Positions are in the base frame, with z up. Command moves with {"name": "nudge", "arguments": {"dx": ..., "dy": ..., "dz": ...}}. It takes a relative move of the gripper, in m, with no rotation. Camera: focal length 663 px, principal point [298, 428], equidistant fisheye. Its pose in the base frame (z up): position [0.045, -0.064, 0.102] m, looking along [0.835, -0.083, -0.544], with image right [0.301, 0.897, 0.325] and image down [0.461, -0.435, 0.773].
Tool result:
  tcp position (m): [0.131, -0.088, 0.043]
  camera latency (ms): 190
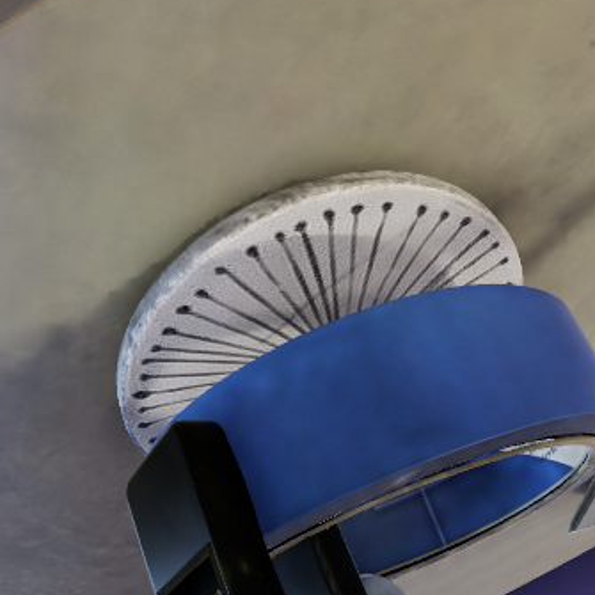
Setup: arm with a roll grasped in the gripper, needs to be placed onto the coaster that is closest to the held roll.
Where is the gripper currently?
[0.131, -0.088, 0.043]

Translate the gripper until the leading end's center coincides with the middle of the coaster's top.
{"name": "nudge", "arguments": {"dx": 0.011, "dy": -0.002, "dz": -0.025}}
